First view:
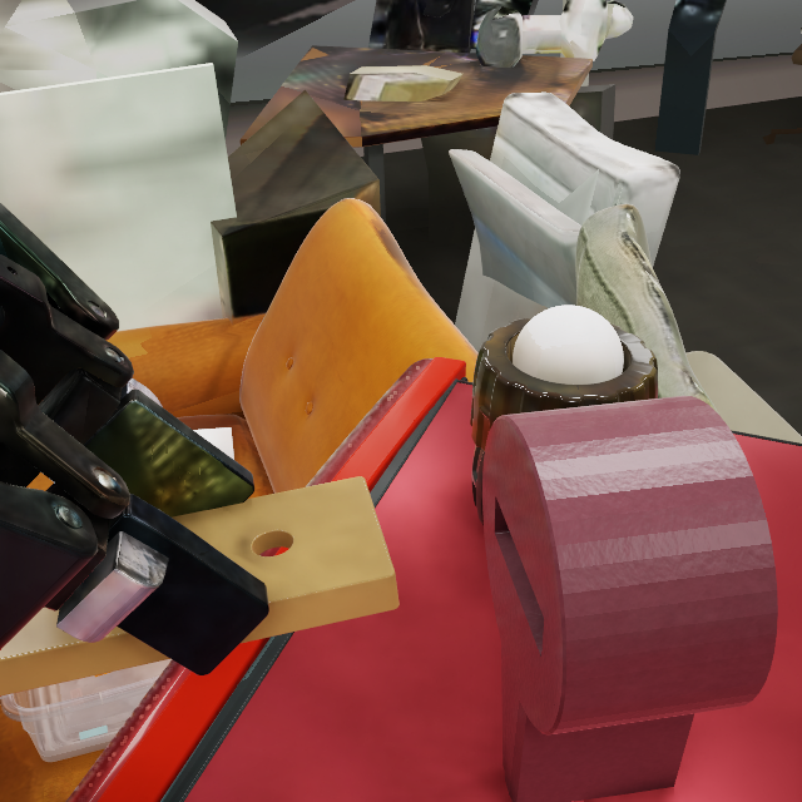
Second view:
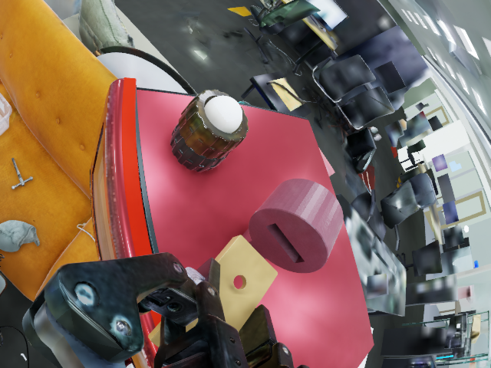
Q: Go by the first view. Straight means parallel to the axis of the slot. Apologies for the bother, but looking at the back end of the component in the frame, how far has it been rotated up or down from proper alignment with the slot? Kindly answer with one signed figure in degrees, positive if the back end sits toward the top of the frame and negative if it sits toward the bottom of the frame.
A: -5°

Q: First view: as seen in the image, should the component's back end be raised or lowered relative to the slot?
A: it should be raised.

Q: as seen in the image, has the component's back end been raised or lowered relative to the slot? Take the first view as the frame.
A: it's been lowered.

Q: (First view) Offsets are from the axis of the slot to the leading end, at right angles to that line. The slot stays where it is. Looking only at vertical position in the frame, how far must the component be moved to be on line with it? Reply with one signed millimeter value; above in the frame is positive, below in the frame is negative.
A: -11 mm

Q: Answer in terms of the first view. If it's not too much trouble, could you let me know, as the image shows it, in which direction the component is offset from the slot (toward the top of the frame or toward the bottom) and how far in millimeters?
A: Toward the top of the frame, 11 mm

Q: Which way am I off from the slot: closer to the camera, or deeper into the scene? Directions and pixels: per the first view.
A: Deeper into the scene.

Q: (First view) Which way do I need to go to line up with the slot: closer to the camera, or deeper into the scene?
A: Closer to the camera.

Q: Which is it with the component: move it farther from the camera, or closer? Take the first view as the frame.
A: Move it closer to the camera, 11 mm.
